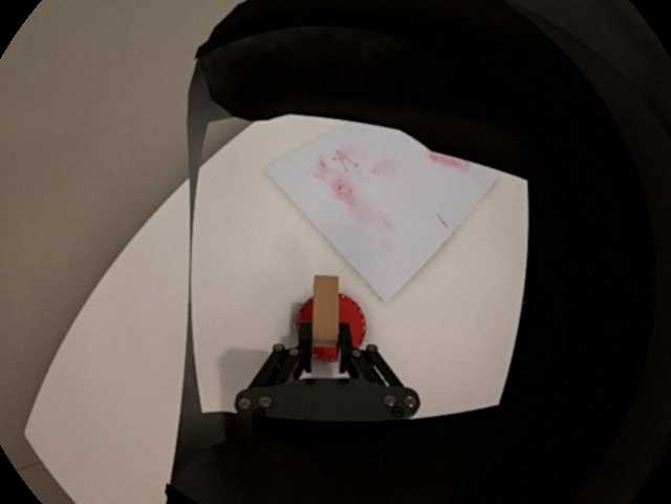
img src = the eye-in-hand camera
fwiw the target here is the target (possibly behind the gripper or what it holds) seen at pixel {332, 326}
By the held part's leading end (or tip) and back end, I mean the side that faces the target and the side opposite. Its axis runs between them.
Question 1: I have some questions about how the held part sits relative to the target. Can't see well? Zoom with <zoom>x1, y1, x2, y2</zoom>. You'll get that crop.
<zoom>250, 230, 410, 390</zoom>
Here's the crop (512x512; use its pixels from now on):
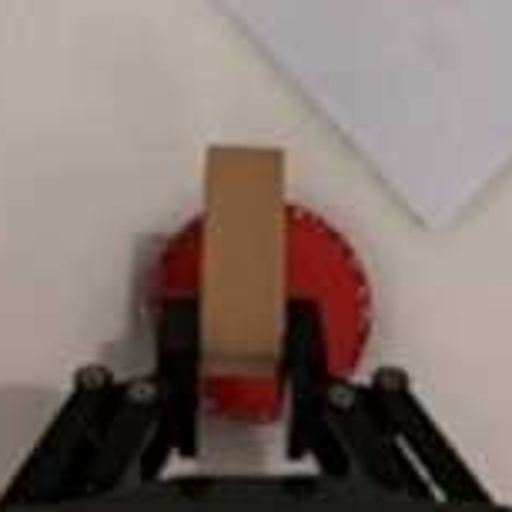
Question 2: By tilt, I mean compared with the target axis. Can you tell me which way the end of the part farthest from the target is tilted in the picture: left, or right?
Left
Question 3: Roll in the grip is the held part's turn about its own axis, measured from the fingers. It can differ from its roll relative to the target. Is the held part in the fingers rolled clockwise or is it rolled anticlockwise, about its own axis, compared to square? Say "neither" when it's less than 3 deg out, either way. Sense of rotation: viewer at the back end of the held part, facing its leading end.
neither
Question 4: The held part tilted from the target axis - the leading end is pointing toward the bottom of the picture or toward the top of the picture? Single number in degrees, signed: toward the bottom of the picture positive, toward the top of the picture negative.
8
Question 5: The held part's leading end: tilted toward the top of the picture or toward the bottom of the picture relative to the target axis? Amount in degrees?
8 deg down
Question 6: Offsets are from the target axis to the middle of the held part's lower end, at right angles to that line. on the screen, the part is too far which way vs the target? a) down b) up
b
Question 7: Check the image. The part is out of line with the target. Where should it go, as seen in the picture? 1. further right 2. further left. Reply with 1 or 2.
1
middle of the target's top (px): [263, 309]
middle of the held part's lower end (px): [237, 282]
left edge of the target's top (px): [149, 305]
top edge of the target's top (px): [263, 198]
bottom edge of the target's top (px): [263, 422]
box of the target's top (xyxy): [149, 198, 372, 420]
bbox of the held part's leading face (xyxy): [198, 192, 273, 377]
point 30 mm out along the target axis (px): [283, 298]
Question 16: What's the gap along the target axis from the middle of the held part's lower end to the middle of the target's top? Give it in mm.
Can't tell exactly when looking along the axis: probably 24 to 49 mm. A look from the side would settle it.
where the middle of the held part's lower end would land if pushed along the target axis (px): [219, 297]
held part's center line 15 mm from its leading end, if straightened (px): [246, 274]
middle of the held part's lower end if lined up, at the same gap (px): [289, 295]
